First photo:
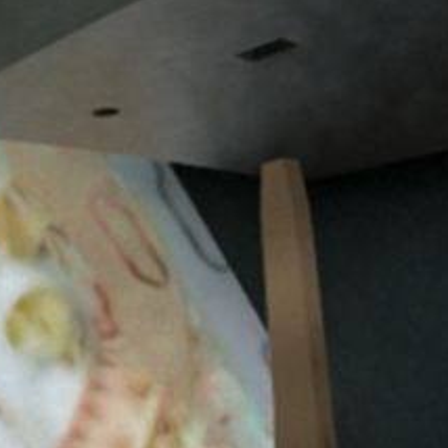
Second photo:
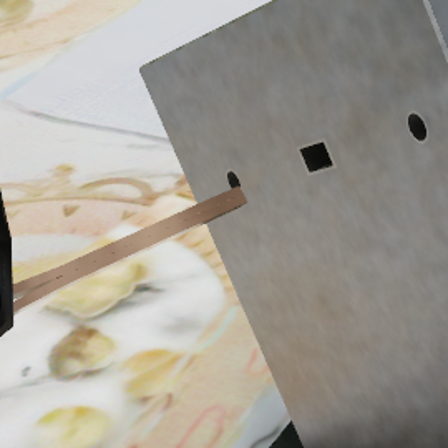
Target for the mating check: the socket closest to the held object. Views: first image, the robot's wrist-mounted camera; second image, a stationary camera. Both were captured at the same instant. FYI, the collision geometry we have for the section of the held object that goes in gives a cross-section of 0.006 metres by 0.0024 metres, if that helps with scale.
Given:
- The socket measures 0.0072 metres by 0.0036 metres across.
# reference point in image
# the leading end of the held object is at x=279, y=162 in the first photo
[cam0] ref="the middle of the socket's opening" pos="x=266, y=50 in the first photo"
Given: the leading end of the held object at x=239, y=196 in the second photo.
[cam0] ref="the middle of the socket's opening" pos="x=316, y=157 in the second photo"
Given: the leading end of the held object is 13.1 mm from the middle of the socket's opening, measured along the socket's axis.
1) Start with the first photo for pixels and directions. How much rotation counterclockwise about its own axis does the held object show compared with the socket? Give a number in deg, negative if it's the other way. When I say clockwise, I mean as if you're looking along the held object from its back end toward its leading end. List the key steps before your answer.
Across its leading end, its midline runs from x=271, y=161 to x=288, y=163
Matched to the socket, that would run from x=272, y=161 to x=286, y=163
So it's rolled about 8° counterclockwise
=> 8

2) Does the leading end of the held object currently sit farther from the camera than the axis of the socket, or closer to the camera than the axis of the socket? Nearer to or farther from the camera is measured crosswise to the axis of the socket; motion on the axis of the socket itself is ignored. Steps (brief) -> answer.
The first photo: leading end at x=279, y=162, socket at x=266, y=50
The second photo: leading end at x=239, y=196, socket at x=316, y=157
Let g be the gap along the axis, d the offset away from the first photo's camera, and s the offset to the right in the first photo
s ≈ 0.1 mm
In the first photo it looks 12.6 mm out along the axis: 0.94 g + 0.34 d = 12.6
In the second photo it looks 0.7 mm across the axis (down is positive): 0.75 d + 0.66 s = 0.7
Solving: g = 13.1 mm, d = 0.8 mm
=> farther

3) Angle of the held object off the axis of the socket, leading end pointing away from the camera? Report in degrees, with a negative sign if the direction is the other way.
-1
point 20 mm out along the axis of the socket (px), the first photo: x=285, y=221
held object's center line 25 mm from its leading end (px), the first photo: x=300, y=386
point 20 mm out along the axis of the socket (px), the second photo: x=195, y=209
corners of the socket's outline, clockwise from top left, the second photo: x=299, y=149, x=323, y=141, x=333, y=165, x=309, y=172
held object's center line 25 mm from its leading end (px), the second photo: x=75, y=271
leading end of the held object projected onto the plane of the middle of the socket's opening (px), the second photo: x=316, y=162
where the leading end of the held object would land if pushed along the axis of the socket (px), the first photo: x=267, y=52
